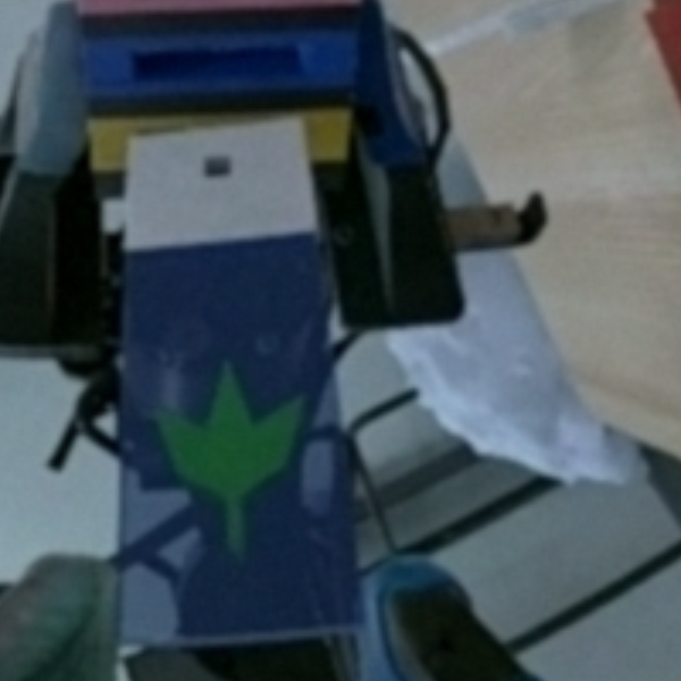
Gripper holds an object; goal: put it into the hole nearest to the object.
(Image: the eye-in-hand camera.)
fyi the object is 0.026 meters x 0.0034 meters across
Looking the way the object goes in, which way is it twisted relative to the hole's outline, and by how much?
Counterclockwise, 8°
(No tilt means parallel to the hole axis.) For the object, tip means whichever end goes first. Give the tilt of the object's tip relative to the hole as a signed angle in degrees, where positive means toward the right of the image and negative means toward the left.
+2°
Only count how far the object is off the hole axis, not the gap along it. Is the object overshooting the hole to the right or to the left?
left
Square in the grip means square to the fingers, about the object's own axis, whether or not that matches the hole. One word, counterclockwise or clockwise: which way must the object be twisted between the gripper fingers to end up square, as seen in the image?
clockwise
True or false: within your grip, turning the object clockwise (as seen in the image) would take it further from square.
False
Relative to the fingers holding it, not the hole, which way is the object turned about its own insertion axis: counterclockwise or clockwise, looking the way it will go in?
Counterclockwise
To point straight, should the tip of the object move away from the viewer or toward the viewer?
away
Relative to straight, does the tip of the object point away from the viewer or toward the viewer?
toward
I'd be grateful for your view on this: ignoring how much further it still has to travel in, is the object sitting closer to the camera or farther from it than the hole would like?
farther
